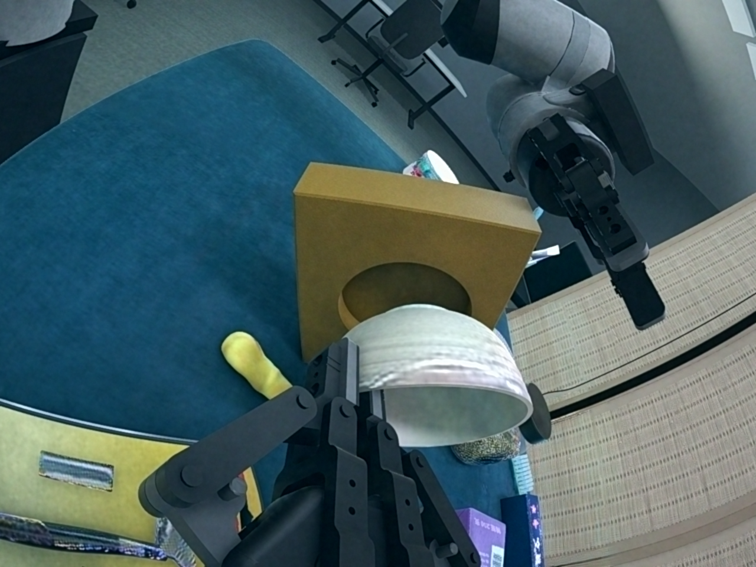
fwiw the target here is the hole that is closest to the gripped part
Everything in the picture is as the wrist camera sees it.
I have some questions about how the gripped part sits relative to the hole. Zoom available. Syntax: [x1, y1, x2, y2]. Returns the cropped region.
[320, 200, 590, 470]
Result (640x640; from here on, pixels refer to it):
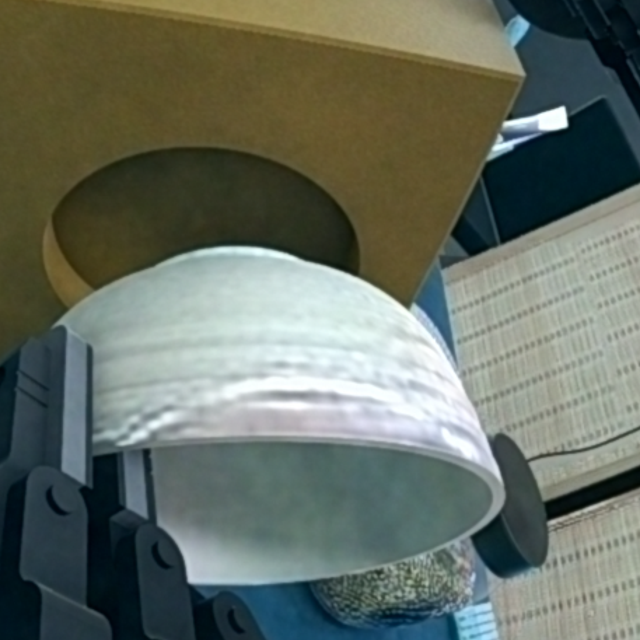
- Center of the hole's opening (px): (200,269)
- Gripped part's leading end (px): (230,302)
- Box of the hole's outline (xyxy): [43, 146, 360, 362]
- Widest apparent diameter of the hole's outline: 318 px
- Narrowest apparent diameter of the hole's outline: 214 px
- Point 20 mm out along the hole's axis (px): (196,328)
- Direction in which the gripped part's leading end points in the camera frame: [0.04, -0.79, 0.61]

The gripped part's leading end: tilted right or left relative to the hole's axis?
Left

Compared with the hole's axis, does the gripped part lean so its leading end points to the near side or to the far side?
Near side

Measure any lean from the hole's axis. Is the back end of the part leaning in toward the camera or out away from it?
away

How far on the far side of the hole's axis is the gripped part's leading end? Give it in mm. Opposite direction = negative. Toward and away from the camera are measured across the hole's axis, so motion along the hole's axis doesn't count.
-1.5

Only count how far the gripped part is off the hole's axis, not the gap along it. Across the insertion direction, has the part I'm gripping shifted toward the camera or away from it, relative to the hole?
It has shifted toward the camera.
